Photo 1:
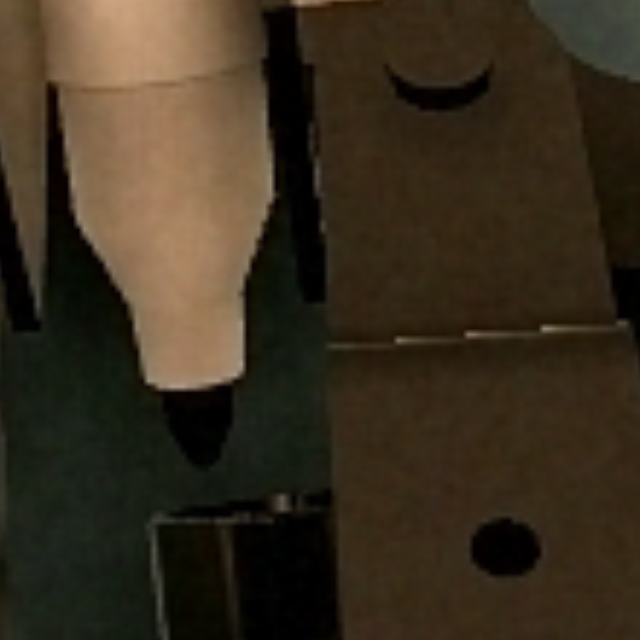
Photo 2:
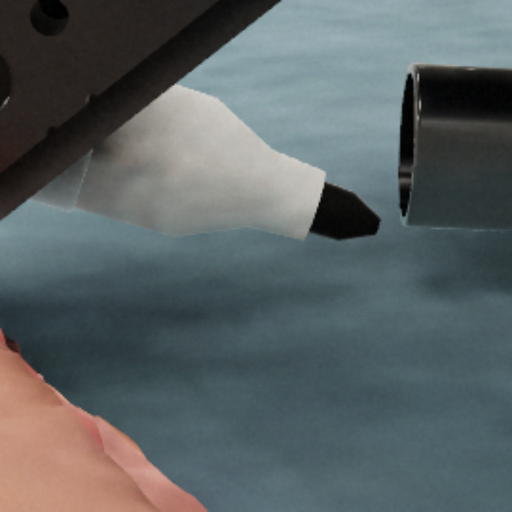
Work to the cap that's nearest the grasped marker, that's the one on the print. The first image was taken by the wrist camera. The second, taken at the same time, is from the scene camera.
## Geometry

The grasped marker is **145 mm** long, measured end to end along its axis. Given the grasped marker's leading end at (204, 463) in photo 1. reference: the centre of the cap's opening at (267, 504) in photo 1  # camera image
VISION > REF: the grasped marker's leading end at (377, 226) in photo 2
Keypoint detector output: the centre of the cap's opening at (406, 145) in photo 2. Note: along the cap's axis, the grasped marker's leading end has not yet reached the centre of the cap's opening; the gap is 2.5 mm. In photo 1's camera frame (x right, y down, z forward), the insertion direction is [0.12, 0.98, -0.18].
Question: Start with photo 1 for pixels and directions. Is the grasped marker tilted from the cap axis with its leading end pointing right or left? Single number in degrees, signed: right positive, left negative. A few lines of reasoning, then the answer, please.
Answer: Leading end at (204, 463)
30 mm back along its center line: (151, 6)
If it were straight, that would be at (149, 6)
The difference has a component of 3.1 px right
At about 15.36 px/mm, that's 3.1 / 15.36 = 0.2 mm
Its back end leans asin(0.2 / 30) = 0° that way
=> 0
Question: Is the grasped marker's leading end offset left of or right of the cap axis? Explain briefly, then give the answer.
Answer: Leading end at (204, 463), cap at (267, 504)
Gap along the axis ≈ 2.5 mm
Pushed straight in, it lands at (209, 503)
Its miss has a component of 57.0 px left
Scale that way ≈ 15.89 px/mm
Offset = 57.0 / 15.89 = 3.6 mm
=> Left
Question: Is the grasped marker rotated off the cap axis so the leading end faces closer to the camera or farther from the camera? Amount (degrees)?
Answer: 16 deg farther
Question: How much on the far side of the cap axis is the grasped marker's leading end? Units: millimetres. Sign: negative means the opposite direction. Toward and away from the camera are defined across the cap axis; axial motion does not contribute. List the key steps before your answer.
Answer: Photo 1: leading end at (204, 463), cap at (267, 504)
Photo 2: leading end at (377, 226), cap at (406, 145)
Let g be the gap along the axis, d the offset away from photo 1's camera, and s the offset to the right in photo 1
s ≈ -3.6 mm
In photo 1 it looks 3.0 mm out along the axis: 1.0 g + 0.07 d = 3.0
In photo 2 it looks 7.3 mm across the axis (down is positive): 0.98 d - 0.18 s = 7.3
Solving: g = 2.5 mm, d = 6.8 mm
=> 6.8
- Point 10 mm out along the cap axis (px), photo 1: (246, 340)
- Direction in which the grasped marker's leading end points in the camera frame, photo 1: [0.12, 0.99, 0.09]
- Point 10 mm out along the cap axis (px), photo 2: (295, 140)
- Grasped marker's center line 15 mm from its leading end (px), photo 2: (217, 174)
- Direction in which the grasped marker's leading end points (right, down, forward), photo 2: [0.94, 0.30, 0.14]
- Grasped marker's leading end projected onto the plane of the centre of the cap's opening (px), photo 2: (405, 227)
